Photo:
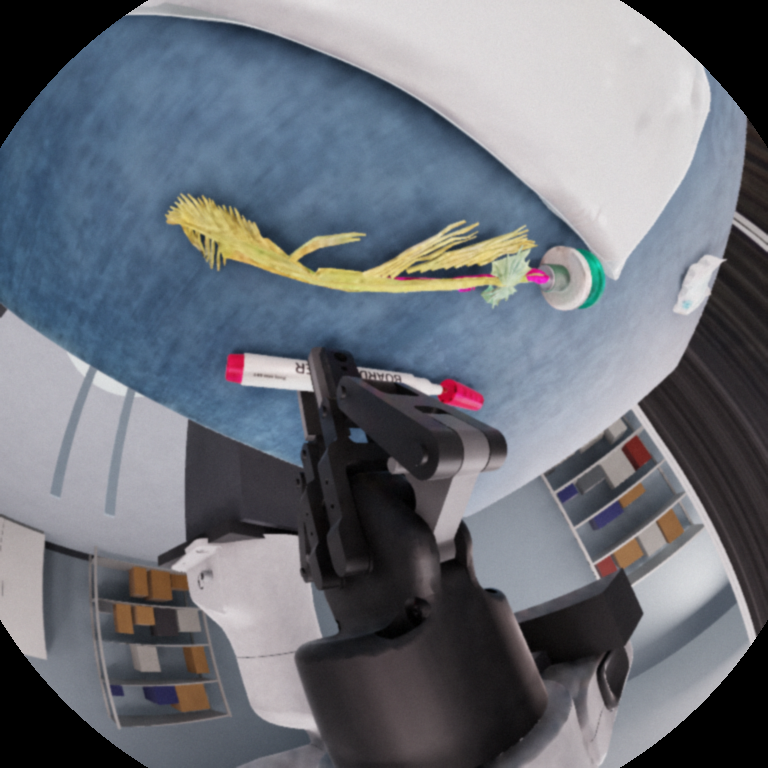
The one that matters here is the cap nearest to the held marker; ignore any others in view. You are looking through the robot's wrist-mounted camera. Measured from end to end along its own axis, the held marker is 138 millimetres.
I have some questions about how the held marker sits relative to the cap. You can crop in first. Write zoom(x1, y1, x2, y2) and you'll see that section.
zoom(410, 340, 510, 440)
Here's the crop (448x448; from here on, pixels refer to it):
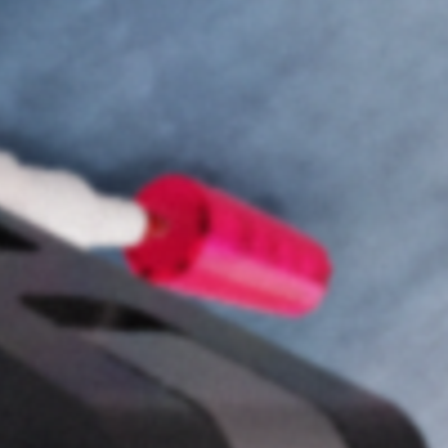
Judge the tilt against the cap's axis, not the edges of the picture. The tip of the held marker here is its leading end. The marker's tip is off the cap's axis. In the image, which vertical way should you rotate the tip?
Down
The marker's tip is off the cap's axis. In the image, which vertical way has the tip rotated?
Up
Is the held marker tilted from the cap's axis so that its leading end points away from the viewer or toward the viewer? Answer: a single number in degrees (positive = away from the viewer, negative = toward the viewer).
-7
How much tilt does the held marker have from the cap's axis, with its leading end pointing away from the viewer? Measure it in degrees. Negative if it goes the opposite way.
-7
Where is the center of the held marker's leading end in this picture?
(166, 227)
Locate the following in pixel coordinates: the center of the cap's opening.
(164, 228)
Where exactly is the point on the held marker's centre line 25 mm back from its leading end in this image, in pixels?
(35, 213)
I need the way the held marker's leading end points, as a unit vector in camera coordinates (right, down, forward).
[0.85, 0.09, 0.51]
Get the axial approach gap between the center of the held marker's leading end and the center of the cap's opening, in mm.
0 mm
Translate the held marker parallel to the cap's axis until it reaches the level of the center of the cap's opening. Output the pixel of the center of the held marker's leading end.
(167, 227)
